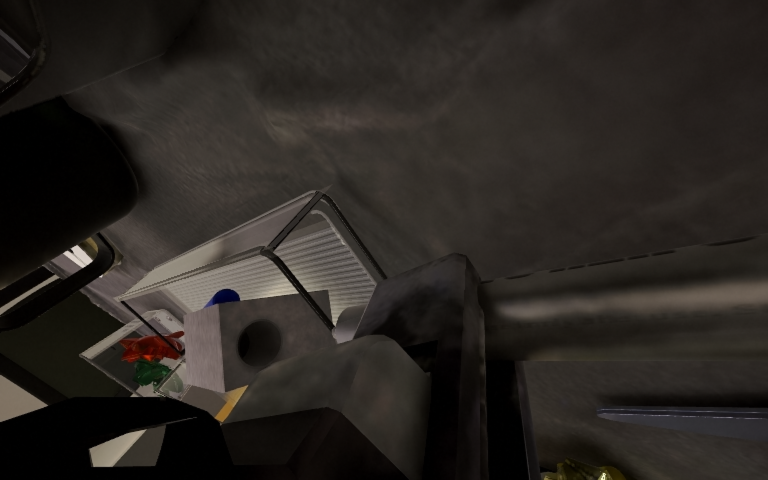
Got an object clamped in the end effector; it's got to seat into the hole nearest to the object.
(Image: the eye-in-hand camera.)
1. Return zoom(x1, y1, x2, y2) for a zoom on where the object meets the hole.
zoom(210, 240, 400, 430)
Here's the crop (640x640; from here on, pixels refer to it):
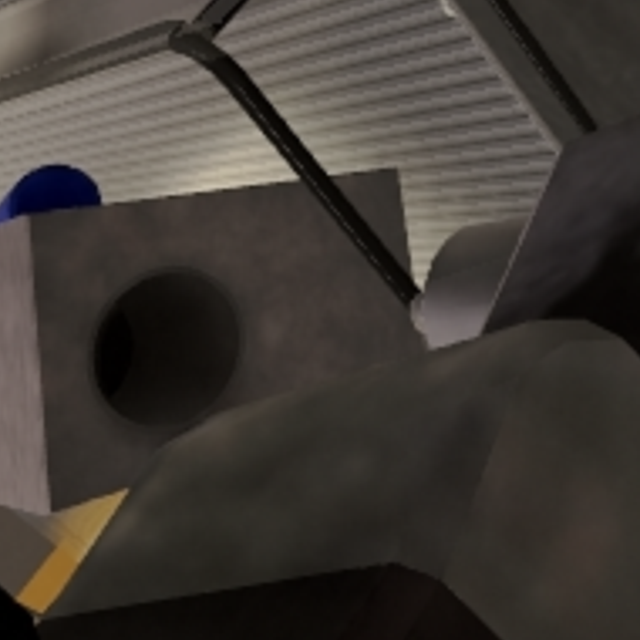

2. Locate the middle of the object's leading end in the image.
(418, 312)

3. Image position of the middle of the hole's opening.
(169, 347)

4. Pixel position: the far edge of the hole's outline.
(239, 342)

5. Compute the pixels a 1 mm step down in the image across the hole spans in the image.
9.2

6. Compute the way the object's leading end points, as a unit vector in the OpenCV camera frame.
[-0.73, 0.25, 0.63]

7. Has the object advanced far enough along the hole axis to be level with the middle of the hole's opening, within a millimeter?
No

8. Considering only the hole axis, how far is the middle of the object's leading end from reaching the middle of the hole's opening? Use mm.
50.0 mm

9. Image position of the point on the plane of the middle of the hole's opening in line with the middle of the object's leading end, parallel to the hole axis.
(164, 333)

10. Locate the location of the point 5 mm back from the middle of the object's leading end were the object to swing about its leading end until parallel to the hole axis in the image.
(455, 308)

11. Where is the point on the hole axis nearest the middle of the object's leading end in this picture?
(426, 332)

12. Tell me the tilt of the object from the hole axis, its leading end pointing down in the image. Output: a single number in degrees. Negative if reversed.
0

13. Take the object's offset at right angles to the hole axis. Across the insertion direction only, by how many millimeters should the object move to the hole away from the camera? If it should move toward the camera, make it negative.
+0.8 mm
